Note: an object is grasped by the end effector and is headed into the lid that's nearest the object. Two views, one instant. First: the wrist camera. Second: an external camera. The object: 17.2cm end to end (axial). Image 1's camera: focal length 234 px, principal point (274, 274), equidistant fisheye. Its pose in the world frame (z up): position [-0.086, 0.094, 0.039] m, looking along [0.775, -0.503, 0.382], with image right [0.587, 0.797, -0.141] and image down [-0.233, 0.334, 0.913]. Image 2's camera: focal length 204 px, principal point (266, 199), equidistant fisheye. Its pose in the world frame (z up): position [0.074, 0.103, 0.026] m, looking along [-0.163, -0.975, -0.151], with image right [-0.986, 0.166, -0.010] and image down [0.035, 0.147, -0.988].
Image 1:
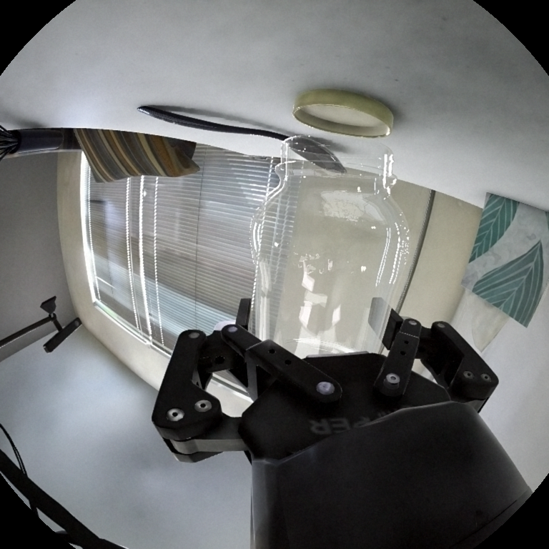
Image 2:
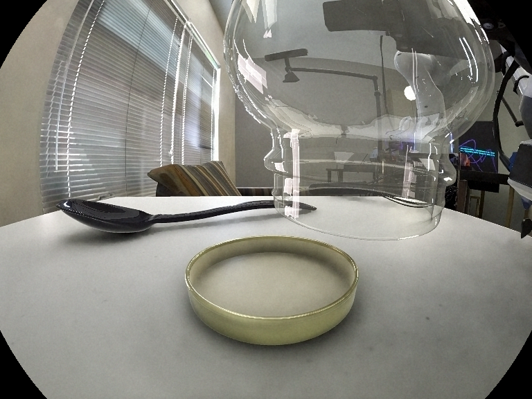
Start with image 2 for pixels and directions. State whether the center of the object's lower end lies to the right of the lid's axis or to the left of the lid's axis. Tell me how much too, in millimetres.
30.4 mm right
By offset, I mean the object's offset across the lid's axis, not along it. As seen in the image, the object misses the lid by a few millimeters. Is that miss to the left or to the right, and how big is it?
To the right, 30.4 mm
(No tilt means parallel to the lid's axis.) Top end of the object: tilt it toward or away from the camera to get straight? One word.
away
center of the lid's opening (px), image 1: (342, 123)
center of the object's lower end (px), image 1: (337, 147)
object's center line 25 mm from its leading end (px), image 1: (335, 192)
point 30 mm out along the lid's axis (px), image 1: (335, 165)
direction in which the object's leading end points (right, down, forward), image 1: [0.04, -0.94, -0.35]
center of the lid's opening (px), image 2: (271, 262)
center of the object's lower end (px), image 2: (357, 204)
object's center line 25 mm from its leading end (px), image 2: (361, 131)
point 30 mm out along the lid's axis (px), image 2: (271, 184)
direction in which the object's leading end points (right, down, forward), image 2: [0.02, 0.96, 0.26]
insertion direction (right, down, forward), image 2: [0.01, 0.99, 0.15]
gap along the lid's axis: 23.3 mm
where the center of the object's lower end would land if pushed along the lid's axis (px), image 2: (351, 265)
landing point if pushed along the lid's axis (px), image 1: (343, 107)
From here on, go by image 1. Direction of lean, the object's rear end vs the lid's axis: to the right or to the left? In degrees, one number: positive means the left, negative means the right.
-6
